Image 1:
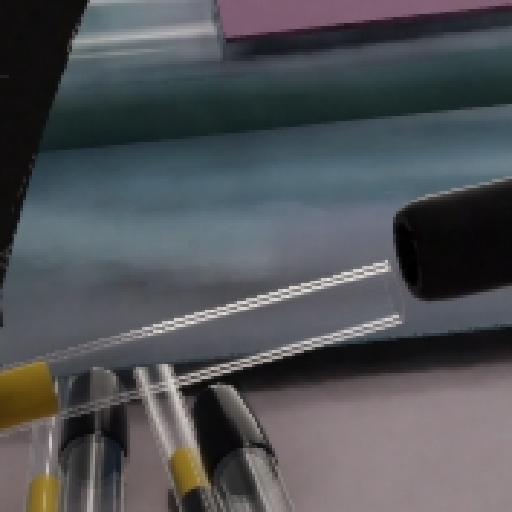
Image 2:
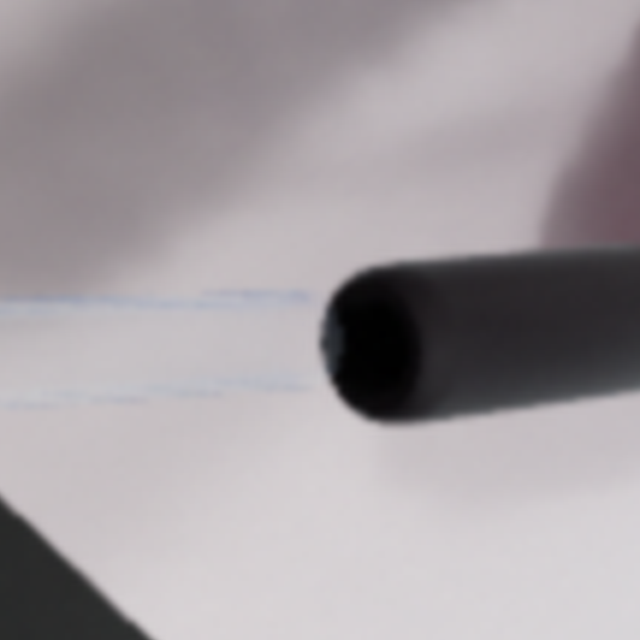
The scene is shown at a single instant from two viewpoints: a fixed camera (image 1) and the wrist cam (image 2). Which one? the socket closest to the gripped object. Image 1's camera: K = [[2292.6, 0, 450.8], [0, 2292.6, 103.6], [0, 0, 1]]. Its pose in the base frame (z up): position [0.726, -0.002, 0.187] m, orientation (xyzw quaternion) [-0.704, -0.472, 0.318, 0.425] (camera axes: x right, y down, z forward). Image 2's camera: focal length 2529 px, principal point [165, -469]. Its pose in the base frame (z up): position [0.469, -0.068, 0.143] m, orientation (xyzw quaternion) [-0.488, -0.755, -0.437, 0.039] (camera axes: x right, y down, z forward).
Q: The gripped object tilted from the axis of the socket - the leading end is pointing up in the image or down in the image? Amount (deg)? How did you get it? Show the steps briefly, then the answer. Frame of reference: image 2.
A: Leading end at [308, 338]
20 mm back along its center line: [58, 351]
If it were straight, that would be at [58, 354]
The difference has a component of 2.4 px up in the image
At about 19.07 px/mm, that's 2.4 / 19.07 = 0.1 mm
Its rear end leans asin(0.1 / 20) = 0° that way
=> 0°
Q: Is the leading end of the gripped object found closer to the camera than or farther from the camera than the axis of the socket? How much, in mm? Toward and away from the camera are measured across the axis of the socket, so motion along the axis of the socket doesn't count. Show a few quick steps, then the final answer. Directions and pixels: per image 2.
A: Image 2: leading end at [308, 338], socket at [371, 346]
Image 1: leading end at [394, 292], socket at [409, 254]
Let g be the gap along the axis, d the offset away from image 2's camera, and s the offset downward in image 2
s ≈ -0.6 mm
In image 2 it looks 3.7 mm out along the axis: 0.67 g + 0.74 d = 3.7
In image 1 it looks 2.2 mm out along the axis: 0.97 g - 0.09 d - 0.23 s = 2.2
Solving: g = 2.4 mm, d = 2.8 mm
=> 2.8 mm farther
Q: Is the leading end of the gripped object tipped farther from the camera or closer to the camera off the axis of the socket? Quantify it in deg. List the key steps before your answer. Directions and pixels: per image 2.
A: Leading end at [308, 338]
20 mm back along its center line: [58, 351]
If it were straight, that would be at [58, 354]
The difference has a component of 0.3 px farther from the camera
At about 11.96 px/mm, that's 0.3 / 11.96 = 0.0 mm
Its rear end leans asin(0.0 / 20) = 0° that way
=> 0°
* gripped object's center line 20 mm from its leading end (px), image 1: [176, 352]
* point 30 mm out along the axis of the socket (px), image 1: [80, 342]
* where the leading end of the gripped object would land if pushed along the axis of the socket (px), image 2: [335, 337]
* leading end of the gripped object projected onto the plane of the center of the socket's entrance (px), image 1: [419, 285]
